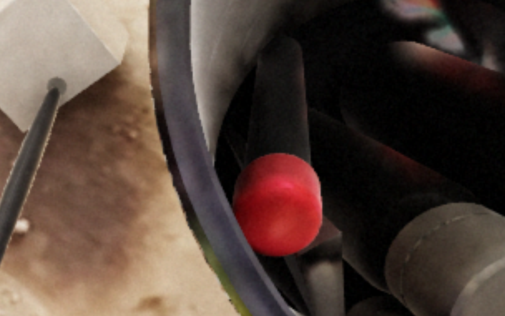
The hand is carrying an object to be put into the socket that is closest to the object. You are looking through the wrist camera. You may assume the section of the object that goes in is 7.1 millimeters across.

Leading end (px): (55, 90)
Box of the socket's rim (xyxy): [46, 77, 67, 96]
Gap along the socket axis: 0.0002 m
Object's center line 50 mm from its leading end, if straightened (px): (26, 166)
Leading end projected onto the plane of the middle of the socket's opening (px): (55, 90)
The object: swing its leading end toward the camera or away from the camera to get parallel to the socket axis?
Away
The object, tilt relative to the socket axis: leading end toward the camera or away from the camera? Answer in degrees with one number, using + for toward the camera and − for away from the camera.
4
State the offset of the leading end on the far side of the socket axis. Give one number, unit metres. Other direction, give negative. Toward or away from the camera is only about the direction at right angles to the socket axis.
0.0017
